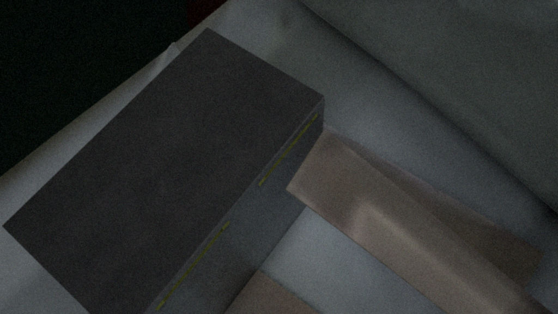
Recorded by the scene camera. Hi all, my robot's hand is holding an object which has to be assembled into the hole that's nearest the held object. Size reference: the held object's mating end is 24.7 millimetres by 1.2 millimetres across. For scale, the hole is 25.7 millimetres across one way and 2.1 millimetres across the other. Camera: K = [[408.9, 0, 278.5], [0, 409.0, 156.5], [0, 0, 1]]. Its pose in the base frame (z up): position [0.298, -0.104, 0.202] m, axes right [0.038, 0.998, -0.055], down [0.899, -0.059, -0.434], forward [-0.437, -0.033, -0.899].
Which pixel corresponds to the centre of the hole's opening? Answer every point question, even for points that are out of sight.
(289, 148)
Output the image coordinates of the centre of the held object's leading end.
(303, 157)
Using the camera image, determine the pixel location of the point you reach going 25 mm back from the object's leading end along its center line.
(365, 204)
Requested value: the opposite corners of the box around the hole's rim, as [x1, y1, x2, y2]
[264, 118, 312, 179]
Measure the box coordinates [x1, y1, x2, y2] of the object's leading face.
[281, 128, 324, 187]
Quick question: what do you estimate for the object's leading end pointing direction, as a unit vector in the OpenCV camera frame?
[-0.80, -0.61, -0.02]
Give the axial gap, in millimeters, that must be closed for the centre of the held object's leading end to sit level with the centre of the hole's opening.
5.6 mm
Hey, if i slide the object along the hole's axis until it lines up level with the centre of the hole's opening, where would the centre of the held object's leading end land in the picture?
(289, 148)
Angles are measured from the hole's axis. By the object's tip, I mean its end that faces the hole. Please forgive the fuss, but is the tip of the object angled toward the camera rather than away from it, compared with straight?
Yes
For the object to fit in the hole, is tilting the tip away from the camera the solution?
Yes
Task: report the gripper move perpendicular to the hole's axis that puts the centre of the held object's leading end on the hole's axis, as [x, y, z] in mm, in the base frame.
[0.2, -0.2, 0.2]
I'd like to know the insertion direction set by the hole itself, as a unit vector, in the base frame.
[-0.64, -0.77, 0.00]
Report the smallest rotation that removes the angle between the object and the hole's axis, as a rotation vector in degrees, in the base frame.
[15, -12, -3]
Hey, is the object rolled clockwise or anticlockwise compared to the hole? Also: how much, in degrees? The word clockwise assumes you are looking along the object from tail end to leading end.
2 deg clockwise
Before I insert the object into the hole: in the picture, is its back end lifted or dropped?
Dropped
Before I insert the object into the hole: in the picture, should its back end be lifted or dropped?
Lifted
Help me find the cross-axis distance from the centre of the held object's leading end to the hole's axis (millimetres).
0.3
